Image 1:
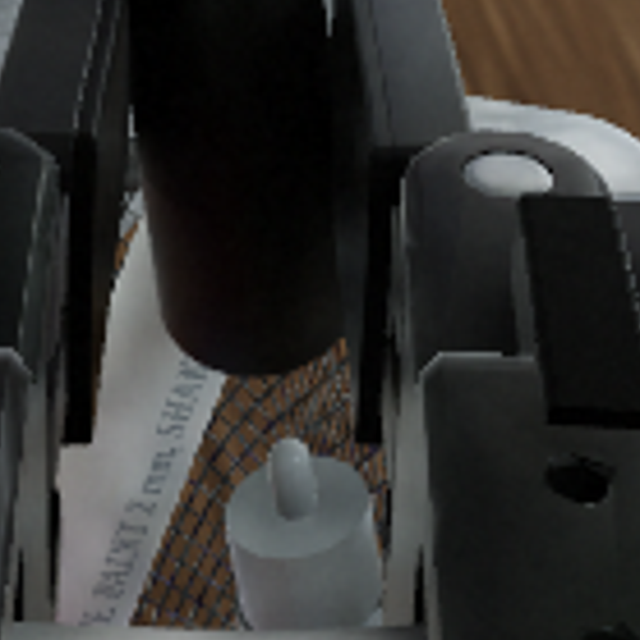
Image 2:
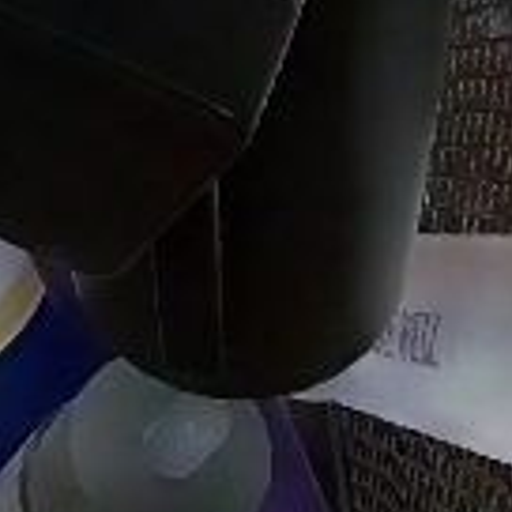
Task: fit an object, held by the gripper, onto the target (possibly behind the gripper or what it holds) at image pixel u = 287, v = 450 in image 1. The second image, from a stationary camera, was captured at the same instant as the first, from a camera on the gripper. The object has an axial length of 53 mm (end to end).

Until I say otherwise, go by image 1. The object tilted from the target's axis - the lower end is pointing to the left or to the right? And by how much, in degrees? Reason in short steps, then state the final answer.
Lower end at (260, 289)
30 mm back along its center line: (230, 56)
If it were straight, that would be at (221, 58)
The difference has a component of 8.9 px to the right
At about 12.35 px/mm, that's 8.9 / 12.35 = 0.7 mm
Its tail end leans asin(0.7 / 30) = 1° that way, so its lower end points to the left
Answer: 1° left

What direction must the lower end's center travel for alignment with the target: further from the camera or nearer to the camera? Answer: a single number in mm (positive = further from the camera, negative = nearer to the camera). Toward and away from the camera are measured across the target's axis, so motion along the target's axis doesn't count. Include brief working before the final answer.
Image 1: lower end at (260, 289), target at (287, 450)
Image 2: lower end at (240, 244), target at (198, 410)
Let g be the gap along the axis, d the offset away from image 1's camera, and s the offset to the right in image 1
s ≈ 0.1 mm
In image 1 it looks 13.7 mm out along the axis: 0.54 g + 0.84 d = 13.7
In image 2 it looks 2.0 mm across the axis (right is positive): 0.98 d - 0.19 s = 2.0
Solving: g = 22.2 mm, d = 2.1 mm
Answer: -2.1
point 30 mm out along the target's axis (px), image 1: (253, 253)
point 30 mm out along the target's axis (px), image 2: (205, 159)
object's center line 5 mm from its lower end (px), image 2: (243, 199)
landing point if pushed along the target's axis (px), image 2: (230, 417)
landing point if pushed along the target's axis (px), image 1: (285, 431)

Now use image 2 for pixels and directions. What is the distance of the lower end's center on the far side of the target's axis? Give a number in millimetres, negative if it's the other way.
-0.4

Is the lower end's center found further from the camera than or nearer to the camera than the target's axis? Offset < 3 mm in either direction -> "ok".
ok

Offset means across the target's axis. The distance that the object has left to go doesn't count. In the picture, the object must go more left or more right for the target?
More left

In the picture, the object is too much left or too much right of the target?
Too much right

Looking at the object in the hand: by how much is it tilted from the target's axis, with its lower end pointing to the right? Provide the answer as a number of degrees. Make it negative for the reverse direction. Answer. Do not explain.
0
